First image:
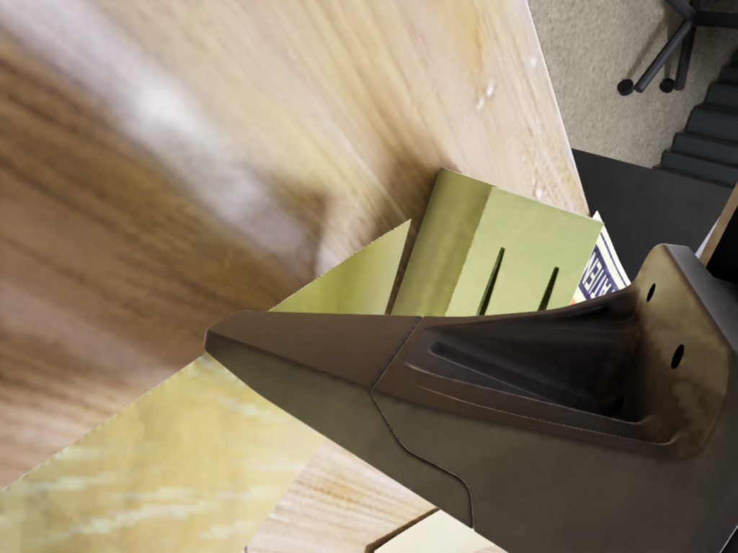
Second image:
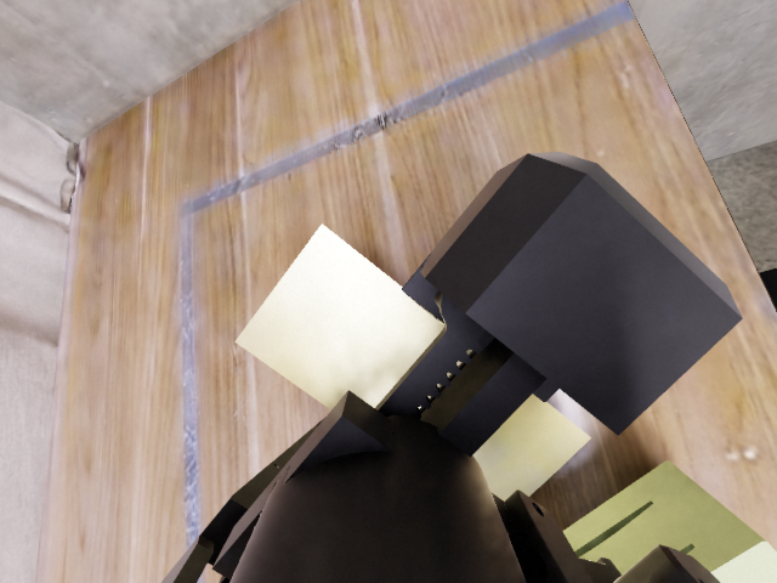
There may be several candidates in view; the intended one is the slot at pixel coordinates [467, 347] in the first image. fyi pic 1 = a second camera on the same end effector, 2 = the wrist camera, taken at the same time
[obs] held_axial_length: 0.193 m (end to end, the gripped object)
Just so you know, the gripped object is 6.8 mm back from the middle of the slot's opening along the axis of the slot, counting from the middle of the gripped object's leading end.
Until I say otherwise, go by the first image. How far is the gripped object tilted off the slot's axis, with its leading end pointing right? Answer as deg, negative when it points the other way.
-1

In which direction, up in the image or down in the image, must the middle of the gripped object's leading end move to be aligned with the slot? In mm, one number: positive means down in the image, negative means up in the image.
12.6
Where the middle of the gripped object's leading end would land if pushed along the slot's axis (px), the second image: [549, 491]
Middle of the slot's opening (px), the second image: [580, 552]

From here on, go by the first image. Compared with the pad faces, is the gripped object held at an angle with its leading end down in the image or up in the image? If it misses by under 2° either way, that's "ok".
ok
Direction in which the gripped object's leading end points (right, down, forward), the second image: [0.78, 0.61, 0.11]
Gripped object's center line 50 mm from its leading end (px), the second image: [479, 437]
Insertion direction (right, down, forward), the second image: [0.69, 0.72, 0.07]
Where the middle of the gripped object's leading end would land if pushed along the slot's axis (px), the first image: [388, 310]

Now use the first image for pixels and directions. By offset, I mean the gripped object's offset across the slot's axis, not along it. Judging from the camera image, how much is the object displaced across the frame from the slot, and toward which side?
32.7 mm toward the left
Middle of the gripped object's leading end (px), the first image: [383, 313]
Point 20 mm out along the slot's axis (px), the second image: [554, 524]
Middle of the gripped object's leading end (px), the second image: [542, 484]

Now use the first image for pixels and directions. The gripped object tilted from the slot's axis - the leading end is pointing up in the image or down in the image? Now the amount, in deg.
Up, 9°

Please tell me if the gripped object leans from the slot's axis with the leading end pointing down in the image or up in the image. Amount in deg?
Up, 9°
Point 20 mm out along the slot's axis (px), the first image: [457, 361]
